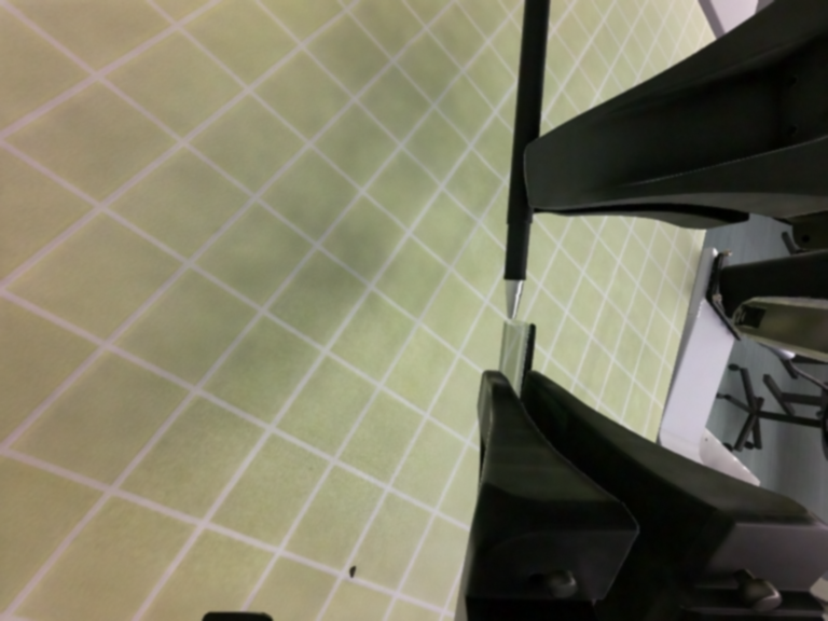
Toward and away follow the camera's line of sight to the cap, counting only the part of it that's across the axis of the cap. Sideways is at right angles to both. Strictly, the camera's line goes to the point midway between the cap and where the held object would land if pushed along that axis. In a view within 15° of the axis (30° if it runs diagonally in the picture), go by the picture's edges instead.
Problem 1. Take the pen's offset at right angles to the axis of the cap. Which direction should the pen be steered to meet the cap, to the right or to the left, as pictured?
It should be steered to the right.

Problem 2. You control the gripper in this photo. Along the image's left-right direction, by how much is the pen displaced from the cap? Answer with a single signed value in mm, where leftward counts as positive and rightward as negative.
+2.1 mm

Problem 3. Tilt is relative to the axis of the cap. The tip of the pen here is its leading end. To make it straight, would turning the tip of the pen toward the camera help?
No

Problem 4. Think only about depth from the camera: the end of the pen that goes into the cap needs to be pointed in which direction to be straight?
Away from the camera

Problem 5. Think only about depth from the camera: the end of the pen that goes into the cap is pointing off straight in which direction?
Toward the camera

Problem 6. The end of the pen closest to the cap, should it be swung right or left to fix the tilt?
It should be swung left.

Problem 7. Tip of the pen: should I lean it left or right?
Left.

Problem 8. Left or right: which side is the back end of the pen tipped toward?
Left
